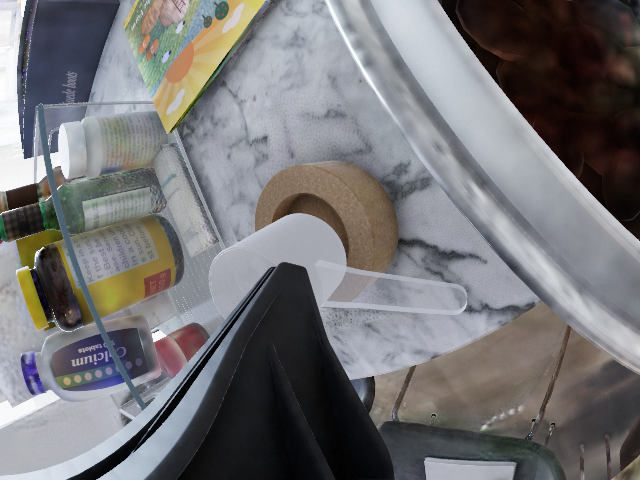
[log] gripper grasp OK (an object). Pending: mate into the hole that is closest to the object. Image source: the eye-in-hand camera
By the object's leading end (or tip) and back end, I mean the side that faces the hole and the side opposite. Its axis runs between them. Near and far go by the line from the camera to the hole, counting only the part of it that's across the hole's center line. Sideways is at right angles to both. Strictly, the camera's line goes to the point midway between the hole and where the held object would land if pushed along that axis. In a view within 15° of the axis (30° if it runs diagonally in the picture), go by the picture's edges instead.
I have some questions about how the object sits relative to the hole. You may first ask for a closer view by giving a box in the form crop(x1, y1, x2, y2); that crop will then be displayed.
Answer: crop(200, 140, 400, 340)
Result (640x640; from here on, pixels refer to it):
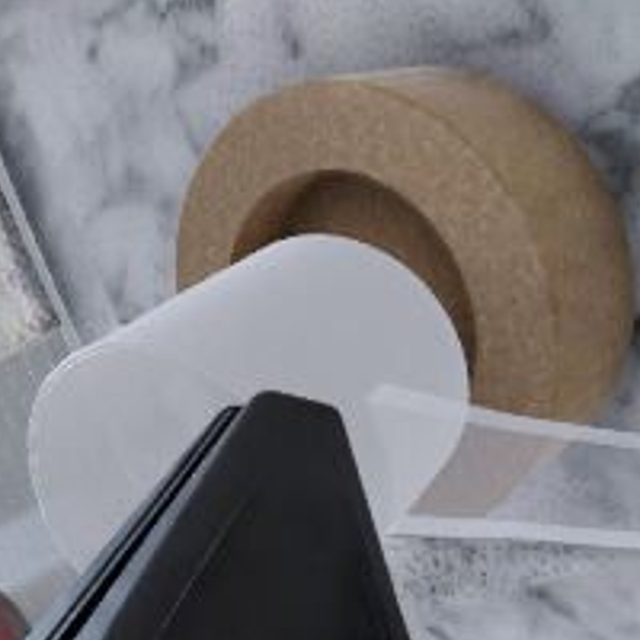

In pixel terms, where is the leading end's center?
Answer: (343, 364)

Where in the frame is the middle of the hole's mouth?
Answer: (341, 320)

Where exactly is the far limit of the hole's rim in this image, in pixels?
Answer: (246, 368)

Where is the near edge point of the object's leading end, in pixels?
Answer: (451, 312)

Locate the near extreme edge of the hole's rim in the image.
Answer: (457, 262)

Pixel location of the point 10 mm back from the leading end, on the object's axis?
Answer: (313, 390)

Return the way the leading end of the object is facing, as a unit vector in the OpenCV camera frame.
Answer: [0.43, -0.35, 0.83]

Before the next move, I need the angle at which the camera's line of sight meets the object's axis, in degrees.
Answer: 37 degrees

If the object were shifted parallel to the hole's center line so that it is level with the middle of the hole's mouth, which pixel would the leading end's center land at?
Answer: (363, 354)

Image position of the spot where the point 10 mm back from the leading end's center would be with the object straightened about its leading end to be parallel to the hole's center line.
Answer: (304, 384)

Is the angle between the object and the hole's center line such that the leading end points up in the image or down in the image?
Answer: Up

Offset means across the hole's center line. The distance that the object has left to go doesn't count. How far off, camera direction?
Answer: 1 mm too close to the camera.

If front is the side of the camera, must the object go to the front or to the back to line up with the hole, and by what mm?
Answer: To the back, 1 mm.

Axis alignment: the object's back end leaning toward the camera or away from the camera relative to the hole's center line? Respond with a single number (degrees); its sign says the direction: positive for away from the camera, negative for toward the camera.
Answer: -6

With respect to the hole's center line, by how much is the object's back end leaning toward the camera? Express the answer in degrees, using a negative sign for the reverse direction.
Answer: 6
